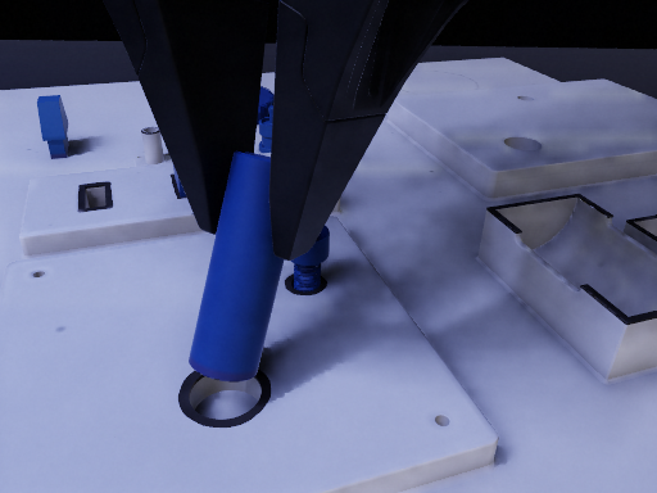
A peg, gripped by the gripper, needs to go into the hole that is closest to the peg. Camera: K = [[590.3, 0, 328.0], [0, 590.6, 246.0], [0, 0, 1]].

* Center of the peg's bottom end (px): [222, 367]
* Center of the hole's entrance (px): [225, 391]
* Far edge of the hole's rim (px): [223, 367]
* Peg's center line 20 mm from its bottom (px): [241, 285]
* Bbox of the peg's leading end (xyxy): [188, 353, 256, 383]
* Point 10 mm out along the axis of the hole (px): [222, 360]
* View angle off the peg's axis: 67.3°
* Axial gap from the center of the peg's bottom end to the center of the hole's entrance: 8 mm
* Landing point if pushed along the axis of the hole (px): [225, 392]
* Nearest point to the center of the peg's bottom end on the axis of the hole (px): [223, 366]
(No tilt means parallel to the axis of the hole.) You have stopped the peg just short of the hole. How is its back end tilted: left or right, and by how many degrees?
Right, 16.5°
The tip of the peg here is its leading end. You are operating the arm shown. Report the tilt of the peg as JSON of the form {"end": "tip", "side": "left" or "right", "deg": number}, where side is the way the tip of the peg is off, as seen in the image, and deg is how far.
{"end": "tip", "side": "left", "deg": 16.5}
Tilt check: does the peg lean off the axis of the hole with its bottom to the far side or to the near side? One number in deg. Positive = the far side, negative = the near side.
-18.7
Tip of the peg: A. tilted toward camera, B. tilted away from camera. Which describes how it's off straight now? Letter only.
A
